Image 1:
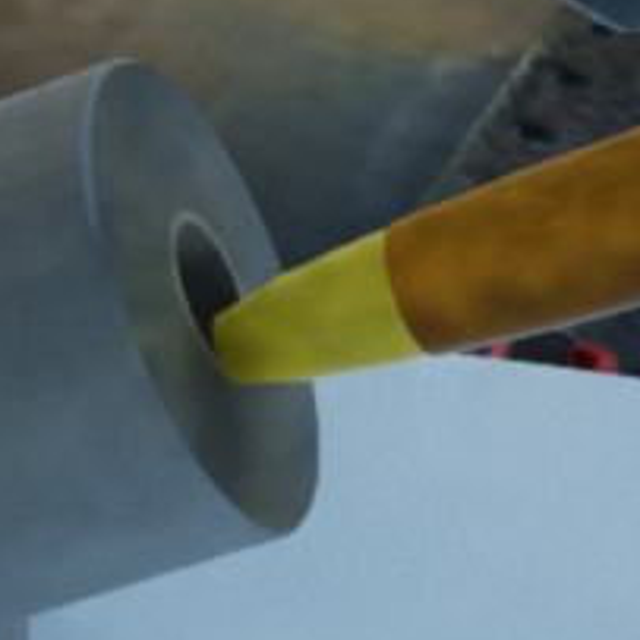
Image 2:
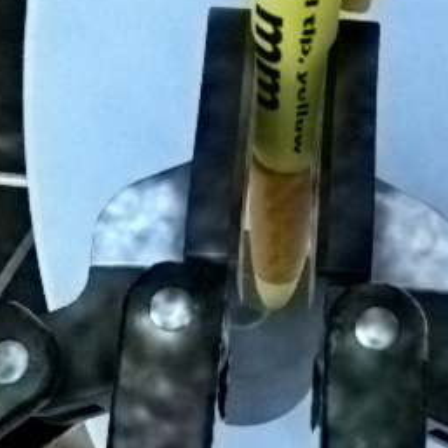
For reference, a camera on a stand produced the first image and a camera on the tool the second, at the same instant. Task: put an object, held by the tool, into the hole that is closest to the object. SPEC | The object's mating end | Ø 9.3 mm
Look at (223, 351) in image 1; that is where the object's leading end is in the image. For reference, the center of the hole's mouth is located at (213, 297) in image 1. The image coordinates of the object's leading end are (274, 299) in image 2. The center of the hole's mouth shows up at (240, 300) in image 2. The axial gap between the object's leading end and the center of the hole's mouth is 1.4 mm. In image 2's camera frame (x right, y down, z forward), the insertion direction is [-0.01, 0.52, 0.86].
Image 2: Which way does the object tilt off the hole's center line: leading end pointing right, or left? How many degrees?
left, 1°
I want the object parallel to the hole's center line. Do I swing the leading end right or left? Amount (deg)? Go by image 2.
right, 1°
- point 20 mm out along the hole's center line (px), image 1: (463, 212)
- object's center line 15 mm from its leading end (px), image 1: (415, 289)
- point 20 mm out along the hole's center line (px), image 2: (239, 250)
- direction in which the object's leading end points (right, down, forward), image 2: [-0.03, 0.52, 0.85]
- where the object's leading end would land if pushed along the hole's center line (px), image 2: (274, 302)
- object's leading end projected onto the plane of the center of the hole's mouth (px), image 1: (205, 357)
